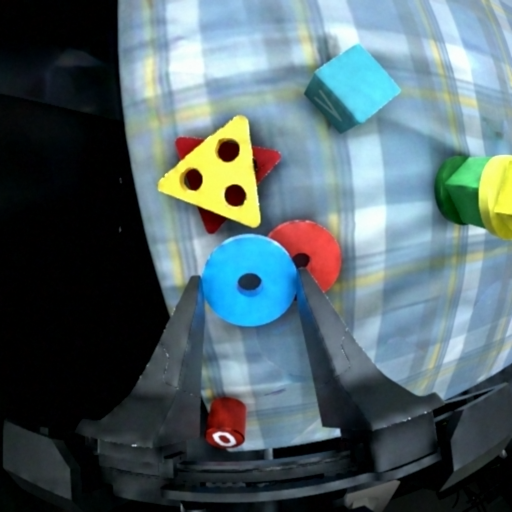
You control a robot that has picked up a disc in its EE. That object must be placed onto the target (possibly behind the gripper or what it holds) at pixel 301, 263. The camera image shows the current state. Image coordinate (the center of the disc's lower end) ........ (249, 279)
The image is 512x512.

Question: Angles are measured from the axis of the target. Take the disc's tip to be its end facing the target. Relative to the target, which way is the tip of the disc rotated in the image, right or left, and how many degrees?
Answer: Left, 3 degrees
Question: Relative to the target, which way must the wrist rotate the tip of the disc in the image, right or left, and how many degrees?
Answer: Right, 3 degrees
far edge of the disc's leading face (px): (258, 317)
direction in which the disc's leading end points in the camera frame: [-0.05, -0.28, 0.96]
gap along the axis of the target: 12 mm
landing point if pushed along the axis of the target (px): (250, 270)
